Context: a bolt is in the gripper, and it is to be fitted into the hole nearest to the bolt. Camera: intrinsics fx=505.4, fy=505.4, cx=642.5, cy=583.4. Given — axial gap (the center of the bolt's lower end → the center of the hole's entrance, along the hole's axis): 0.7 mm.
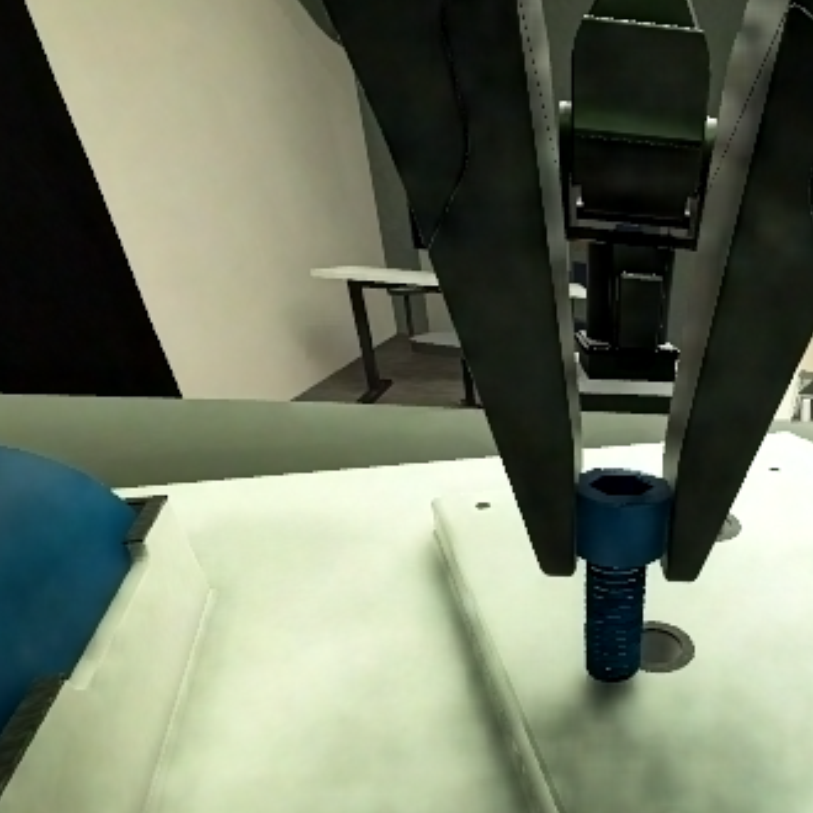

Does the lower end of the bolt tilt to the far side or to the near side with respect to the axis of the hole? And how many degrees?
0.9° to the near side
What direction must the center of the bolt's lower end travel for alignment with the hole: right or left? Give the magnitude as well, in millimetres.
6.4 mm right
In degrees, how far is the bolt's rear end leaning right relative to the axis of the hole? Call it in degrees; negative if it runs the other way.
-0.1
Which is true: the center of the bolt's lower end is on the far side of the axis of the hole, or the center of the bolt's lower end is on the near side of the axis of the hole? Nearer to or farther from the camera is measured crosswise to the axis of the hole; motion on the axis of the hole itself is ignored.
Near side
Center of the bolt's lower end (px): [612, 666]
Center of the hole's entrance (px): [655, 645]
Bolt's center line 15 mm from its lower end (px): [617, 582]
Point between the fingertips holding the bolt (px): [627, 568]
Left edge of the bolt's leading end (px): [584, 663]
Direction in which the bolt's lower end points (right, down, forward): [-0.08, 0.85, 0.53]
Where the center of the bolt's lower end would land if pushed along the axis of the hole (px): [612, 669]
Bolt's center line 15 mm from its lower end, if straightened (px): [617, 583]
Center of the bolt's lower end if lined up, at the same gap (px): [655, 641]
